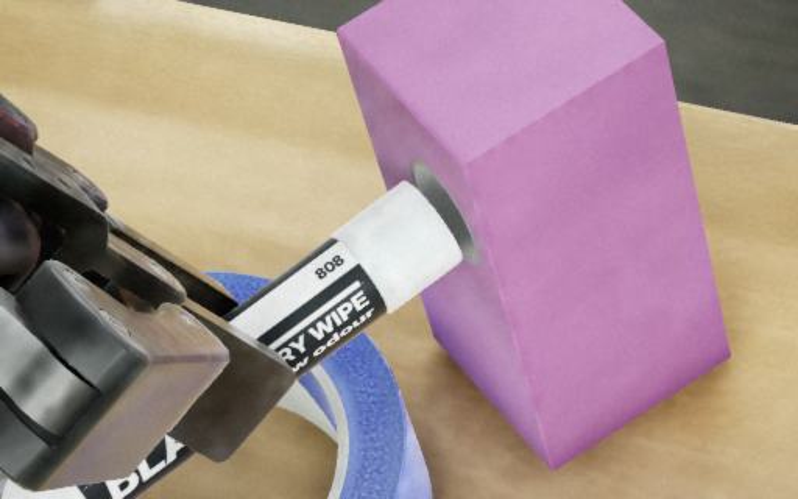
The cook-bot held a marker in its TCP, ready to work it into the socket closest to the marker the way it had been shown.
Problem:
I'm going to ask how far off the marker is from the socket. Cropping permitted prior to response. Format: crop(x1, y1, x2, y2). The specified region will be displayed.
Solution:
crop(210, 70, 520, 380)
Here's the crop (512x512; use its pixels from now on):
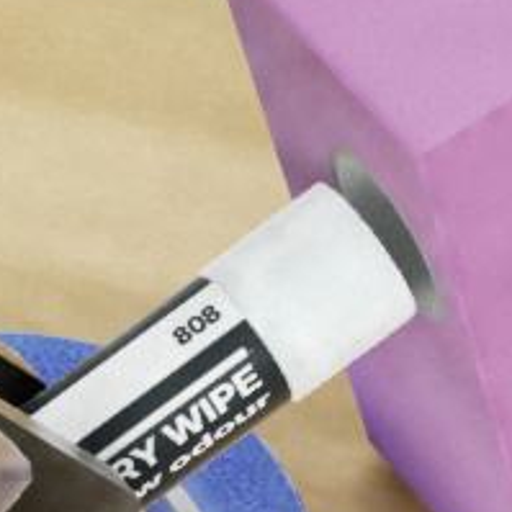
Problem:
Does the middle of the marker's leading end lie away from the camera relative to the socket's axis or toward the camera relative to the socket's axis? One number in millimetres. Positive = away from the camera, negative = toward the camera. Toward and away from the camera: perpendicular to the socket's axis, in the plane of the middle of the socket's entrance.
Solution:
0
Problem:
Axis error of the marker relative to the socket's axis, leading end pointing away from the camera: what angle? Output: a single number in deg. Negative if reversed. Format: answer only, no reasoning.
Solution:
-3
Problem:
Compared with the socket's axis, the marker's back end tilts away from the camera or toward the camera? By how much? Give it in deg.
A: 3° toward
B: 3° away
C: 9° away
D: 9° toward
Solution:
B
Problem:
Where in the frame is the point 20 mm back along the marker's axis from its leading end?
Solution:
(223, 354)
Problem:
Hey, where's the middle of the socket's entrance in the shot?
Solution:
(386, 233)
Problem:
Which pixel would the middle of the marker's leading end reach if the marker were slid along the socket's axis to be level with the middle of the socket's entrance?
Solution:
(387, 235)
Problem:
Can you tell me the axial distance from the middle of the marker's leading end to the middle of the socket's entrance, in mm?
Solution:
3
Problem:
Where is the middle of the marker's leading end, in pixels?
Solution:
(367, 247)
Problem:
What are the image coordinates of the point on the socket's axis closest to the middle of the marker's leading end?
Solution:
(366, 246)
